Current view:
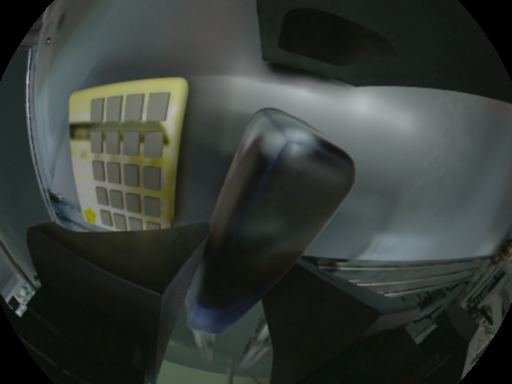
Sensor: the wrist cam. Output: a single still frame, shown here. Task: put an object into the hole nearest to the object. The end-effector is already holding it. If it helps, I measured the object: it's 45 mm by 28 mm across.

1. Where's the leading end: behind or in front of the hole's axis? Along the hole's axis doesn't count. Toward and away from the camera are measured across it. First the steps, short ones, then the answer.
Leading end at (305, 124), hole at (324, 45)
Gap along the axis ≈ 27.9 mm
Pushed straight in, it lands at (324, 41)
Its miss has a component of 3.4 px toward the viewer
Scale that way ≈ 0.98 px/mm
Offset = 3.4 / 0.98 = 3.5 mm
Final answer: In front
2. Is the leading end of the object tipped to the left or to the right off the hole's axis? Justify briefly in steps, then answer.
Leading end at (305, 124)
50 mm back along its center line: (245, 236)
If it were straight, that would be at (270, 244)
The difference has a component of 25.7 px to the left
At about 2.37 px/mm, that's 25.7 / 2.37 = 10.8 mm
Its back end leans asin(10.8 / 50) = 12° that way, so its leading end points to the right
Final answer: Right
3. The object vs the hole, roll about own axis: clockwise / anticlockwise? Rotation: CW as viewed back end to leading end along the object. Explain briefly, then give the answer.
Across its leading end, its midline runs from (276, 110) to (330, 137)
Matched to the hole, that would run from (275, 109) to (332, 139)
So it's rolled about 11° clockwise
Final answer: Clockwise
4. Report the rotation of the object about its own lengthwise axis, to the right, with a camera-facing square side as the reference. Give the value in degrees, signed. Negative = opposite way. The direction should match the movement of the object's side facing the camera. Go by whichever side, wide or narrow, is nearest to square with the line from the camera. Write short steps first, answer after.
Across its leading end, its midline runs from (276, 110) to (330, 137)
Square to the camera, that would run from (275, 109) to (334, 140)
So it's rolled about 25° to the right
Final answer: +25
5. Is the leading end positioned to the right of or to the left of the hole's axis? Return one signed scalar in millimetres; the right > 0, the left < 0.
-0.4
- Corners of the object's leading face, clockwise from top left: (265, 102), (310, 123), (362, 161), (295, 126)
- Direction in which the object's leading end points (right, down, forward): [0.39, -0.79, -0.47]
